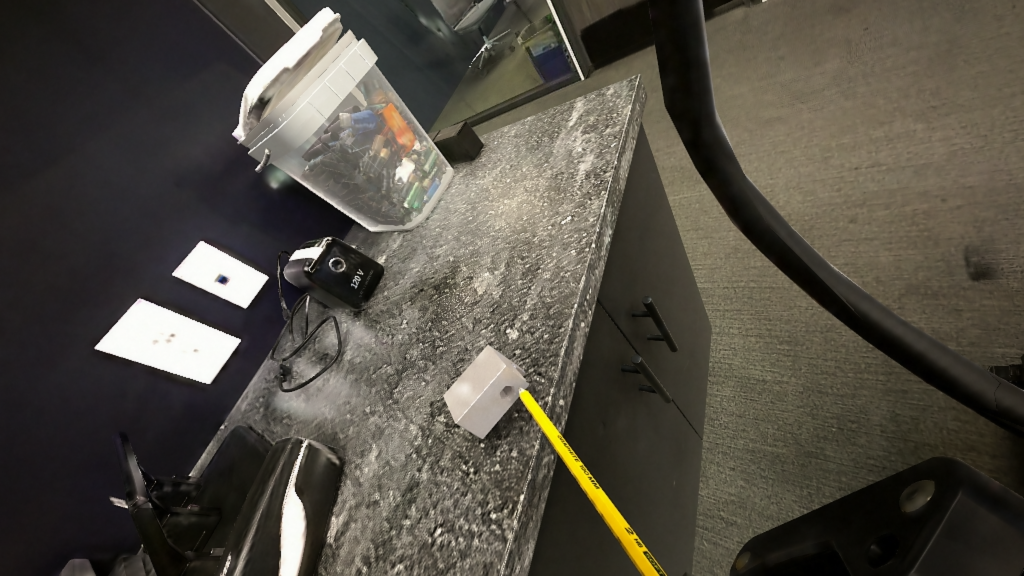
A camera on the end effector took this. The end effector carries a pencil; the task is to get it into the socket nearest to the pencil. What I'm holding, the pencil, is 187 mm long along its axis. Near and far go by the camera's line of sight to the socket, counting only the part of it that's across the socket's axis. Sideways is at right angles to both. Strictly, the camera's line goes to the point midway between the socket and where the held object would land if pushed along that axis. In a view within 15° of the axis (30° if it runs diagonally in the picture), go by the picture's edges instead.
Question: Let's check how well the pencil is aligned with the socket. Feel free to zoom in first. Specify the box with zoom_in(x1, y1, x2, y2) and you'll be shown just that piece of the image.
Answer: zoom_in(480, 340, 580, 440)
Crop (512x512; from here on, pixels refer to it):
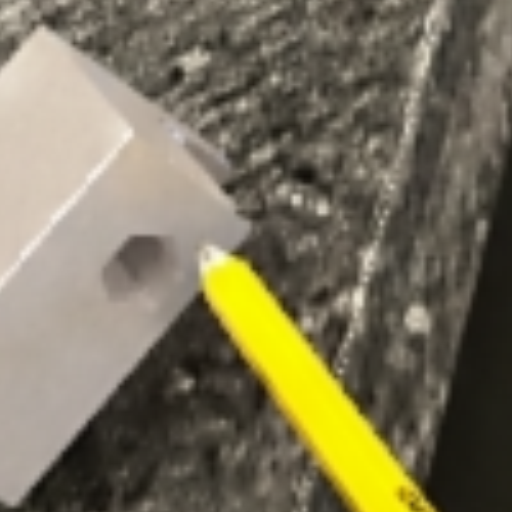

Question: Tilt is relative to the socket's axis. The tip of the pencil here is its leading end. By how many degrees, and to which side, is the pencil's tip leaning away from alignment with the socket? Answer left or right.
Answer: 2 degrees, right

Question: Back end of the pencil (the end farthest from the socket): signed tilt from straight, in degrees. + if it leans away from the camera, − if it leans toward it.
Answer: -4°

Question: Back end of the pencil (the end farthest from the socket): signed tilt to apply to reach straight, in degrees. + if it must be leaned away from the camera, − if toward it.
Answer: 4°

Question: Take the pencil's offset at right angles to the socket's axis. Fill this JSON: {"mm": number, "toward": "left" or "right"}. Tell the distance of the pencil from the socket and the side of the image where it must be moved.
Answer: {"mm": 9, "toward": "left"}

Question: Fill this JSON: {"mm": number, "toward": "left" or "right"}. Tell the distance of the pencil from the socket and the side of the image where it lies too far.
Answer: {"mm": 9, "toward": "right"}

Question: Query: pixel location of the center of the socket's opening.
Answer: (143, 273)

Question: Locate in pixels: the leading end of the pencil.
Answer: (199, 244)

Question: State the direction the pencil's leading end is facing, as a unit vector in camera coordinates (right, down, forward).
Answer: [-0.34, -0.24, 0.91]

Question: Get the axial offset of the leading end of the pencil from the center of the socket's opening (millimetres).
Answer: 2 mm

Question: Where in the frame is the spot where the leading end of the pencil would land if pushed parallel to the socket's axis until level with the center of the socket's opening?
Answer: (192, 236)

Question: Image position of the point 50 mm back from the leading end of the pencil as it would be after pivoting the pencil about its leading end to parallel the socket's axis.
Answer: (378, 460)
